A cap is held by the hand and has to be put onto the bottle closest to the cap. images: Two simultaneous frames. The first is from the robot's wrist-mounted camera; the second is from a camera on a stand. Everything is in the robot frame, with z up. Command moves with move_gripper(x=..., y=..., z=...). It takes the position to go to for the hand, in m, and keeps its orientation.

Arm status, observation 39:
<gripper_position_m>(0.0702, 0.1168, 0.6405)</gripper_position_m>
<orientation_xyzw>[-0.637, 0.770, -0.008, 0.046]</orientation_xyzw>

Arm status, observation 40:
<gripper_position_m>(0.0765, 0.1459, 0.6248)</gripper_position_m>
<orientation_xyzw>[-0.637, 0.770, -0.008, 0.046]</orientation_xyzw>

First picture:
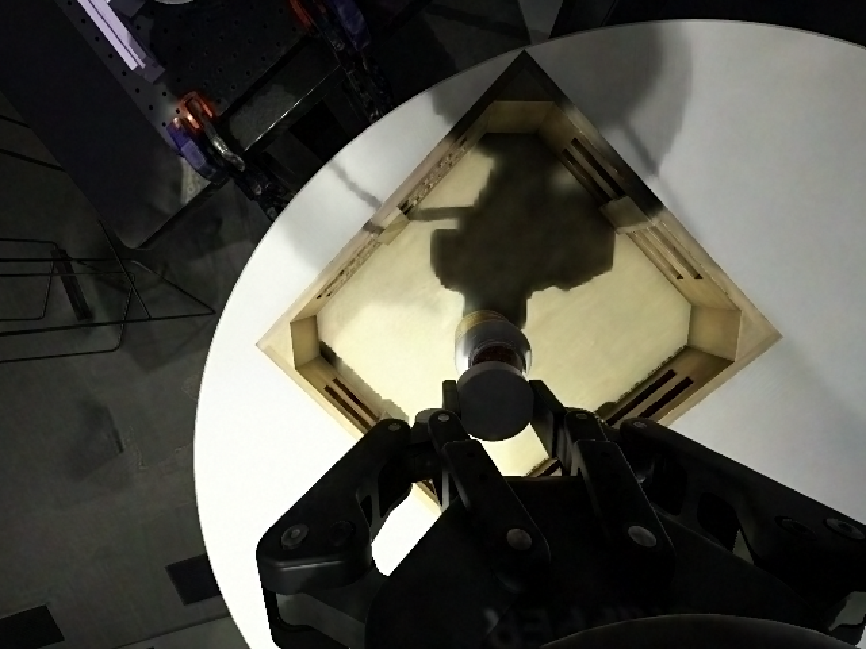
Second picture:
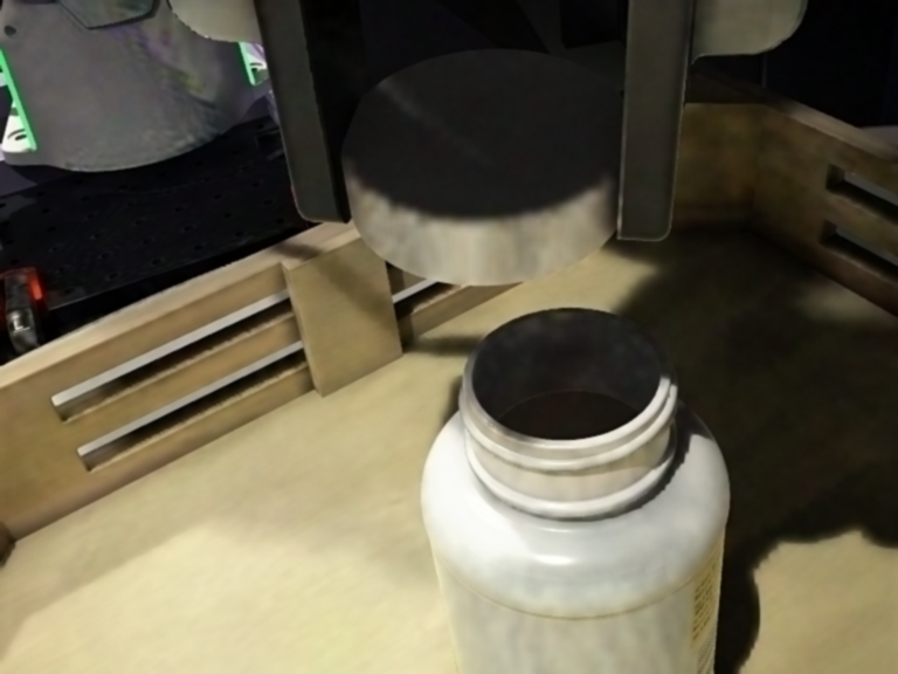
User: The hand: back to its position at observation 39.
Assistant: move_gripper(x=0.0702, y=0.1168, z=0.6405)

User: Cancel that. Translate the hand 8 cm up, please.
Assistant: move_gripper(x=0.0765, y=0.1459, z=0.7048)
